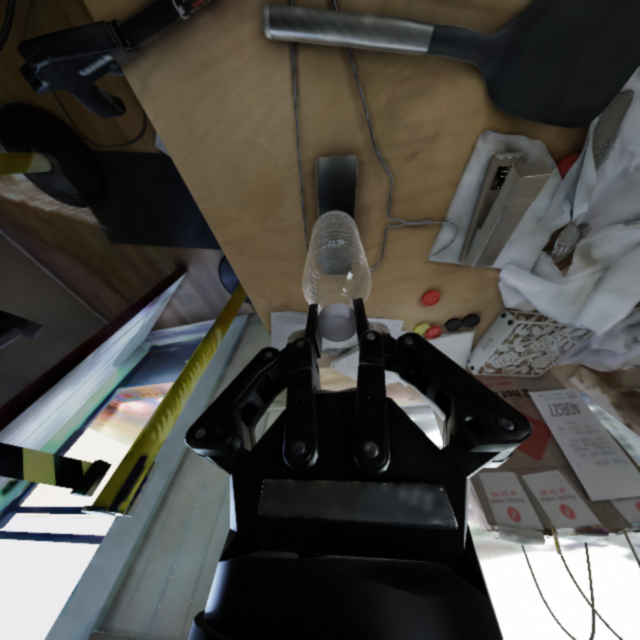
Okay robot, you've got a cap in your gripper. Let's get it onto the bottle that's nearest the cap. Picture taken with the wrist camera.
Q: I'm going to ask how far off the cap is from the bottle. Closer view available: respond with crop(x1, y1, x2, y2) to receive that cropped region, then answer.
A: crop(290, 260, 390, 360)
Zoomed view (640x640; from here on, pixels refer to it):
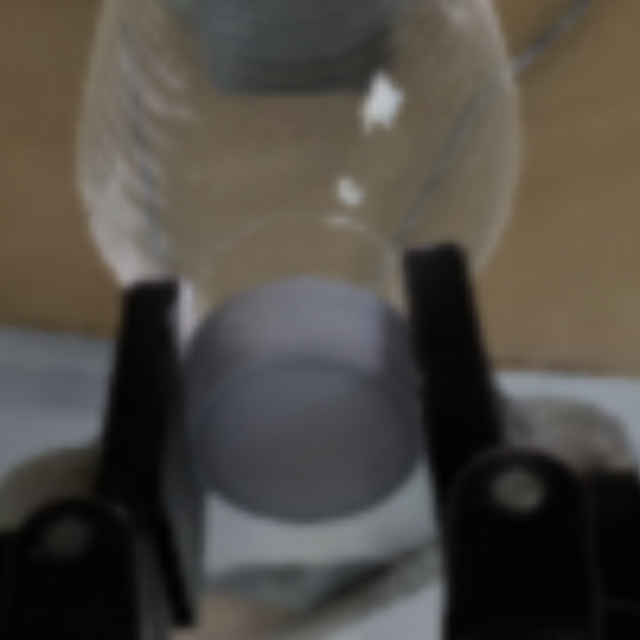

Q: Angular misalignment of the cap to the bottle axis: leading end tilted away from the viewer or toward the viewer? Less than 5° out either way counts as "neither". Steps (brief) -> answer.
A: If it were straight, the cap would be seen about 39° from end-on
It's seen about 40° from end-on
Its back end leans 40 - 39 = 1° away from the viewer, so its leading end points toward the viewer
Final answer: neither

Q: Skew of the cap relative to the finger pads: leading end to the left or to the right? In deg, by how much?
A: 0°
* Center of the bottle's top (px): (300, 312)
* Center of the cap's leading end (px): (302, 374)
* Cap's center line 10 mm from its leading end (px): (304, 433)
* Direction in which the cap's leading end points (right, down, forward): [0.05, -0.65, 0.76]
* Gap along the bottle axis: 10.1 mm
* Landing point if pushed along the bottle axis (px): (301, 322)
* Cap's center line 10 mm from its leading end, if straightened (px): (304, 432)
